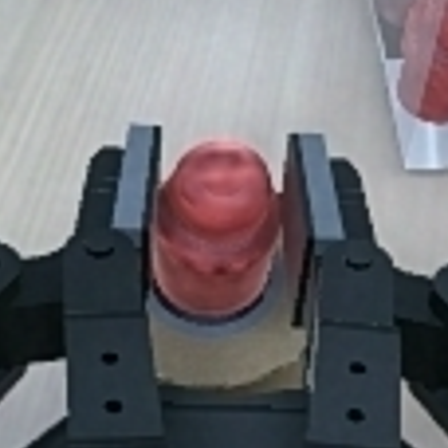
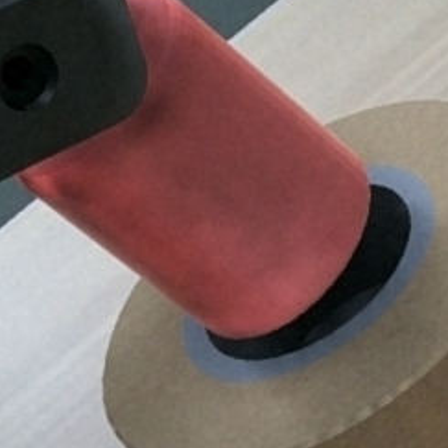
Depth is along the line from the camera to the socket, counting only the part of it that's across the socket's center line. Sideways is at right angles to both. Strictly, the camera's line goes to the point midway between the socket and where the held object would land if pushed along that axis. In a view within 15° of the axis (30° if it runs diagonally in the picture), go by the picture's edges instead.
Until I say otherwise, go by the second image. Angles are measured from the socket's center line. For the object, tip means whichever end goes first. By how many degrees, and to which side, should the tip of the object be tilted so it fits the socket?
11° to the left

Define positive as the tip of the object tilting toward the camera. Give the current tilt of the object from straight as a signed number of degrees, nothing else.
-4

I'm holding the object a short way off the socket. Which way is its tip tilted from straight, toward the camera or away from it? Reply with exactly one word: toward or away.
away
